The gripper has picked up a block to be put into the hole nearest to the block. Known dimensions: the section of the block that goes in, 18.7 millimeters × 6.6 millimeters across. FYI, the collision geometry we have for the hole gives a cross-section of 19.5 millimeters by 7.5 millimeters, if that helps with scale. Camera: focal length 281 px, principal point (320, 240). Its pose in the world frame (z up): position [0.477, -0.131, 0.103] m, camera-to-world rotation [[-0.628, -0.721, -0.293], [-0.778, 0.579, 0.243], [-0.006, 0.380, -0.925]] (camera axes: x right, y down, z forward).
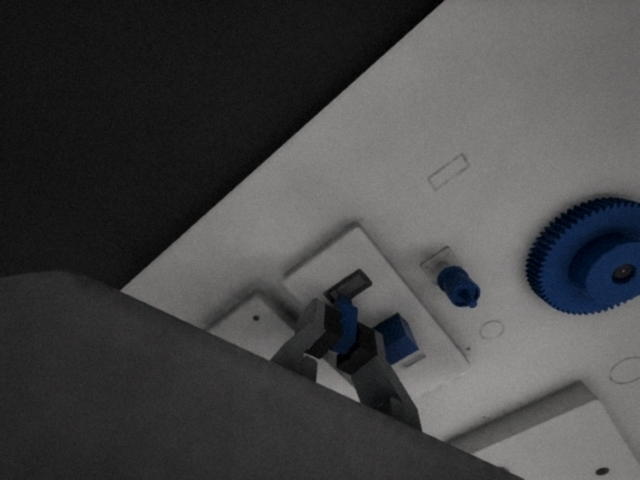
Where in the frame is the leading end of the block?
(337, 308)
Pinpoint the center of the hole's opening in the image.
(347, 288)
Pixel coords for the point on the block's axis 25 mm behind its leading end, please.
(341, 342)
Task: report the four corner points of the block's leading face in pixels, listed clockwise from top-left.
(339, 292), (351, 297), (335, 323), (324, 319)
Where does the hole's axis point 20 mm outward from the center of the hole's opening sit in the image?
(351, 312)
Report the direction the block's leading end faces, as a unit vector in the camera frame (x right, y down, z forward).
[-0.01, -0.38, 0.92]
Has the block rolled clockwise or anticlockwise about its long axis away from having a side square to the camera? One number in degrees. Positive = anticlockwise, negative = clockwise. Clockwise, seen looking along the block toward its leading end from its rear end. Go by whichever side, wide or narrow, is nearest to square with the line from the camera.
-32
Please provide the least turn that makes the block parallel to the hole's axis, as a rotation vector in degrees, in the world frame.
[-1, 1, 0]
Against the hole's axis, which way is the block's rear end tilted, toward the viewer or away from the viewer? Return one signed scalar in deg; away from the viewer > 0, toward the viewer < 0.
0
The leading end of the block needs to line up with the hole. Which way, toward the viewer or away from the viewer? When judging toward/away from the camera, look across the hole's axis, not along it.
Toward
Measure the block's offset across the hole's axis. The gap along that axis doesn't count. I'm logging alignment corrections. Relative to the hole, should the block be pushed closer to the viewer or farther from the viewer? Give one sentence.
It should be pushed closer to the viewer.
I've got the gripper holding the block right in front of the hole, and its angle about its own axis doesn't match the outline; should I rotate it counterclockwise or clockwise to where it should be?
Rotate it 26° clockwise.
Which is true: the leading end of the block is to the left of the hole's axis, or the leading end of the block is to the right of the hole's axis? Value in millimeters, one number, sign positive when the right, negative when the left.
-6.7
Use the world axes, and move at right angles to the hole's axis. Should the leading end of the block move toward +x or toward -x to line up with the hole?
+x
